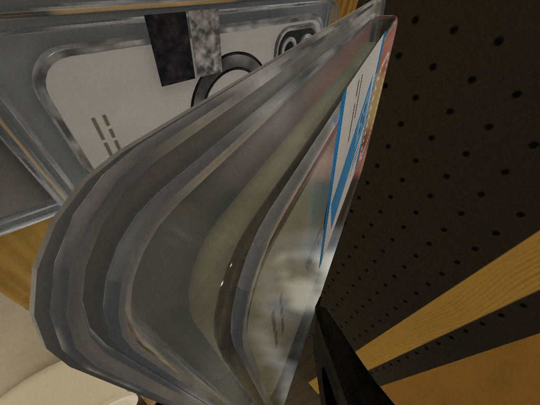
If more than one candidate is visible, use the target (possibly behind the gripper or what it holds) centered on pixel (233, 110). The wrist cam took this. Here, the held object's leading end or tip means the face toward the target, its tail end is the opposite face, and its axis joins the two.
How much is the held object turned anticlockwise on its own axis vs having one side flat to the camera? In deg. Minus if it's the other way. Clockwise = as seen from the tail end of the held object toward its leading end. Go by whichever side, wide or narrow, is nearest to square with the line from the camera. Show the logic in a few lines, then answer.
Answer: Across its leading end, its midline runs from (319, 229) to (344, 15)
Square to the camera, that would run from (304, 257) to (357, 31)
So it's rolled about 33° anticlockwise
So: 33

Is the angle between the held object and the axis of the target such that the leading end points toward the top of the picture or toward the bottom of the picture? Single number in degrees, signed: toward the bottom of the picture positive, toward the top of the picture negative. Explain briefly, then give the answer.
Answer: Leading end at (328, 156)
10 mm back along its center line: (349, 160)
If it were straight, that would be at (345, 167)
The difference has a component of 7.9 px toward the top of the picture
At about 2.27 px/mm, that's 7.9 / 2.27 = 3.5 mm
Its tail end leans asin(3.5 / 10) = 20° that way, so its leading end points toward the bottom of the picture
So: 20

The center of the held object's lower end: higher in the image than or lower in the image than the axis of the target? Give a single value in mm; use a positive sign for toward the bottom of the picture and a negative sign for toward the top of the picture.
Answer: -5.8

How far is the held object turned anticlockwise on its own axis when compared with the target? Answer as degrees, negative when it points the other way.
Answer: 1

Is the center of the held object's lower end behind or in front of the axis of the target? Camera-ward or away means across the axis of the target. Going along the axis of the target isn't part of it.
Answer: Behind

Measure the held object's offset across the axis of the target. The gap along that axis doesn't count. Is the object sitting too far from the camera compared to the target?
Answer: Yes

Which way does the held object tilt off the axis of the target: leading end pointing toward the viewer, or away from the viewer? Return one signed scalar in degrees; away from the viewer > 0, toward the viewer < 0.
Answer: -9

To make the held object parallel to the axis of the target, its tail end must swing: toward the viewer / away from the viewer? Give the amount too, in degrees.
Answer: 9° toward

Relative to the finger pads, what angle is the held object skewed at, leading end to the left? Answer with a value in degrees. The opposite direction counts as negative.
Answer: 65

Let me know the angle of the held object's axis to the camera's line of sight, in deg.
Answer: 80

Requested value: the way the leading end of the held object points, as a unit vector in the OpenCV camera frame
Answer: [-0.90, -0.25, 0.36]

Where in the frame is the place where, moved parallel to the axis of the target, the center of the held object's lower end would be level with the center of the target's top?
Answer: (245, 106)
